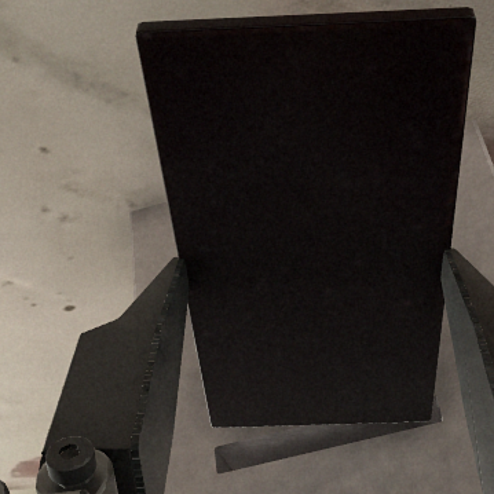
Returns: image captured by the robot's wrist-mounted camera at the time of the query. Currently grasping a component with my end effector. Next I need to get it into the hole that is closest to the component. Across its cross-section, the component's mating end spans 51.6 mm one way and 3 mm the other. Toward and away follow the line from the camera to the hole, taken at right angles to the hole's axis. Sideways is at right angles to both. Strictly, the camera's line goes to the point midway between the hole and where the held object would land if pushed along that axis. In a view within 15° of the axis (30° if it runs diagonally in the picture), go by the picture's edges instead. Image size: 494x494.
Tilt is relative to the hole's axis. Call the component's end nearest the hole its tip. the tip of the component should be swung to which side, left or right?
right
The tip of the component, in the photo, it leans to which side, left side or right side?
left
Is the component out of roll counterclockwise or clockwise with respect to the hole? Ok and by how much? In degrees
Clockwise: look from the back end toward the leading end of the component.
7° clockwise
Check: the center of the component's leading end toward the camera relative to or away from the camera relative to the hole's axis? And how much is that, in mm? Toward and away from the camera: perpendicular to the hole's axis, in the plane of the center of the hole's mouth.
0.4 mm away
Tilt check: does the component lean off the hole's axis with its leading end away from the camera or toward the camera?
toward
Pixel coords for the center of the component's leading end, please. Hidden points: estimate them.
(320,420)
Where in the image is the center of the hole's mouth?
(326,434)
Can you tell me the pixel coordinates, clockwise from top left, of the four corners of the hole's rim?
(214,447), (436,394), (443,421), (216,474)
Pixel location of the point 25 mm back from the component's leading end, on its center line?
(317,356)
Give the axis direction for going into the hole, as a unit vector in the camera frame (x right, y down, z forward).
[0.24, 0.59, 0.77]
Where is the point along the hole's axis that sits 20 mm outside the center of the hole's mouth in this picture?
(308,398)
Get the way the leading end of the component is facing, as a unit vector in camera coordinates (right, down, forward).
[0.06, 0.71, 0.70]
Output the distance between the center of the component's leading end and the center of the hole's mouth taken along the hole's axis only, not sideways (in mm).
7.3
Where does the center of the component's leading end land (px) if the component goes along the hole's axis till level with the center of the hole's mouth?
(326,432)
